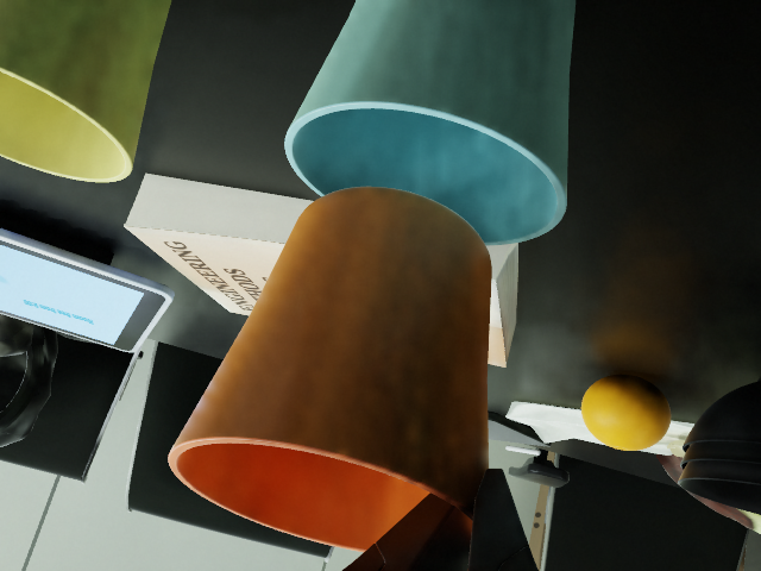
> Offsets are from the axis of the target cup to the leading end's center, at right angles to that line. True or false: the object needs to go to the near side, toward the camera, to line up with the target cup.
True
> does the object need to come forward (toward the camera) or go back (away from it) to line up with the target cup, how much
forward, 21.5 mm
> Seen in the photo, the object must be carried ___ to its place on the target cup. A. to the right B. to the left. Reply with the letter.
A
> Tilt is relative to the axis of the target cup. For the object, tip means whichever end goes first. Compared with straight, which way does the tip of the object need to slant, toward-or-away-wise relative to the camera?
Toward the camera
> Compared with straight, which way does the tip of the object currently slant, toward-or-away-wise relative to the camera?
Away from the camera
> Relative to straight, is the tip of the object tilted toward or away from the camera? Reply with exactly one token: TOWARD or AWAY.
AWAY
